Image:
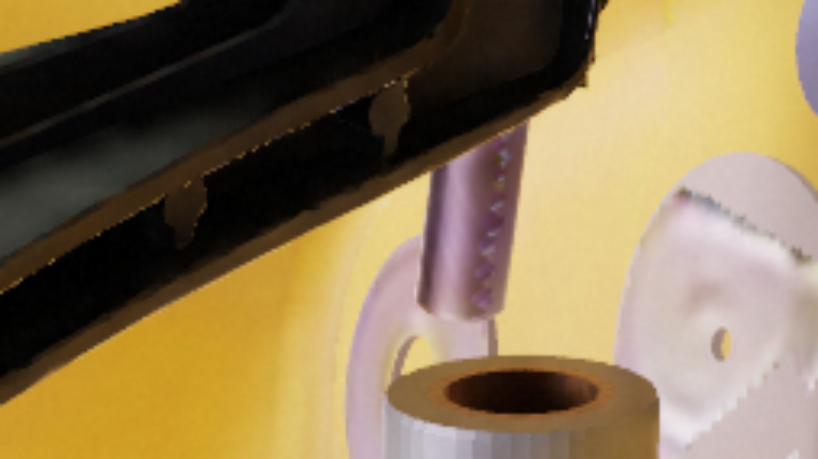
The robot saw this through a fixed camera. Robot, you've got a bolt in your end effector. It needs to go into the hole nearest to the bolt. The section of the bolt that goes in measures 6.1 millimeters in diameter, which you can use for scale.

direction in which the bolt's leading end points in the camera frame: [-0.13, 0.99, 0.06]
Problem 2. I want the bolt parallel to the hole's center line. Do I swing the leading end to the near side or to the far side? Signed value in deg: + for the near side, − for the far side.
2
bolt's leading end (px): [458, 310]
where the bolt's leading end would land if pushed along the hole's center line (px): [457, 416]
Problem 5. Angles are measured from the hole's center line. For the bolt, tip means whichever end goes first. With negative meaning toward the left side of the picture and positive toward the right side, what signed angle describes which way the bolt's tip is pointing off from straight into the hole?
-7°
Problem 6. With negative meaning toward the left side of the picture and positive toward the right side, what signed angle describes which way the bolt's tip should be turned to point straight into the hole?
+7°
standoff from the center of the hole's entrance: 7 mm
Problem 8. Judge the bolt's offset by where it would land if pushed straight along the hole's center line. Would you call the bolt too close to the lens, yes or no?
Yes
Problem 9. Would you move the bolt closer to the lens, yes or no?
No
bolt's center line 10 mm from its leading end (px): [477, 165]
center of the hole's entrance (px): [521, 391]
